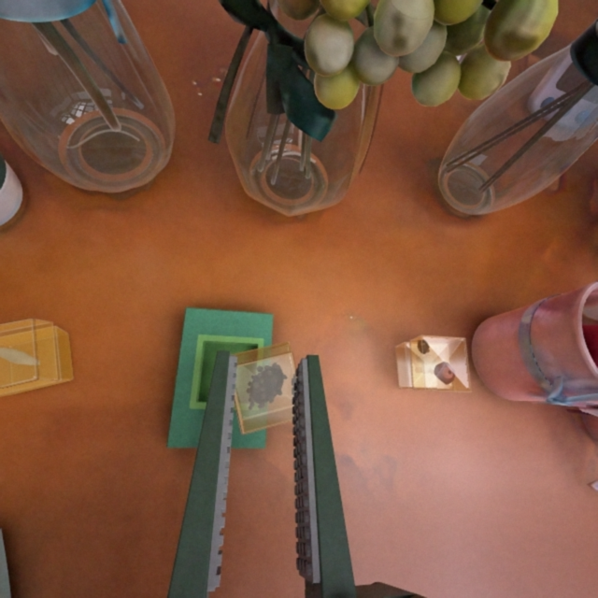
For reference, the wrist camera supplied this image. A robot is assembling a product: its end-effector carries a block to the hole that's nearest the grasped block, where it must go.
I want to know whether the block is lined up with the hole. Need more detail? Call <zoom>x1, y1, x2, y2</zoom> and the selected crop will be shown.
<zoom>160, 270, 390, 500</zoom>
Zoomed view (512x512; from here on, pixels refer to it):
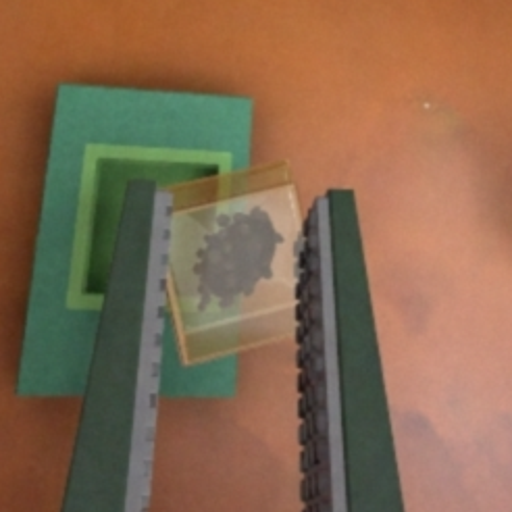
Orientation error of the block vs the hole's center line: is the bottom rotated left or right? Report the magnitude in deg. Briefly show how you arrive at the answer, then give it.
Bottom at (235, 246)
10 mm back along its center line: (238, 263)
If it were straight, that would be at (239, 245)
The difference has a component of 0.3 px left
At about 5.14 px/mm, that's 0.3 / 5.14 = 0.1 mm
Its upper end leans asin(0.1 / 10) = 1° that way, so its bottom points right
=> right, 1°
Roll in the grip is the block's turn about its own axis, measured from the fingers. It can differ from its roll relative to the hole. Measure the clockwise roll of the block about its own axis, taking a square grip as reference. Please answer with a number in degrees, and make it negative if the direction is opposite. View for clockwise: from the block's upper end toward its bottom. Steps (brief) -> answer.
Across its bottom, its midline runs from (164, 263) to (303, 229)
Square in the fingers, that would run from (163, 243) to (304, 248)
So it's rolled about 16° counterclockwise
=> -16
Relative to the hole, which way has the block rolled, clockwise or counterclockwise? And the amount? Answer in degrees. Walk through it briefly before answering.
Across its bottom, its midline runs from (164, 263) to (303, 229)
Matched to the hole, that would run from (163, 243) to (304, 248)
So it's rolled about 17° counterclockwise
=> counterclockwise, 17°
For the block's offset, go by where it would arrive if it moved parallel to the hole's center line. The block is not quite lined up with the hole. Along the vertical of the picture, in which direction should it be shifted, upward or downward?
Upward
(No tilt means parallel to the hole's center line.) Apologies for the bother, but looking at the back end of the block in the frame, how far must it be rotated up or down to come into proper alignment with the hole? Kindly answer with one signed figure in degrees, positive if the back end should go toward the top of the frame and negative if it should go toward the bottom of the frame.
+20°
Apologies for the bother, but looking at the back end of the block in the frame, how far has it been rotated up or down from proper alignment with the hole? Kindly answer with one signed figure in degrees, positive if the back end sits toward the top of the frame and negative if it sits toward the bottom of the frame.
-20°
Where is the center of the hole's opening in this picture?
(152, 226)
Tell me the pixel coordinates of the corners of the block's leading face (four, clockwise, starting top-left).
(148, 190), (288, 157), (317, 299), (181, 335)
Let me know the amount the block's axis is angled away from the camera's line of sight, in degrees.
20°
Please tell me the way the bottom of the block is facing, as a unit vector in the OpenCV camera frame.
[-0.16, -0.08, 0.98]
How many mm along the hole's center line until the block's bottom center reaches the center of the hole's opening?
Can't tell exactly from nearly end-on: about 23 to 42 mm. A look from the side would settle it.
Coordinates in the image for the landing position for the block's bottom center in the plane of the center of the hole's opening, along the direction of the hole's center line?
(226, 248)
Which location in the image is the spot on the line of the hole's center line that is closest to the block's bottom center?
(148, 221)
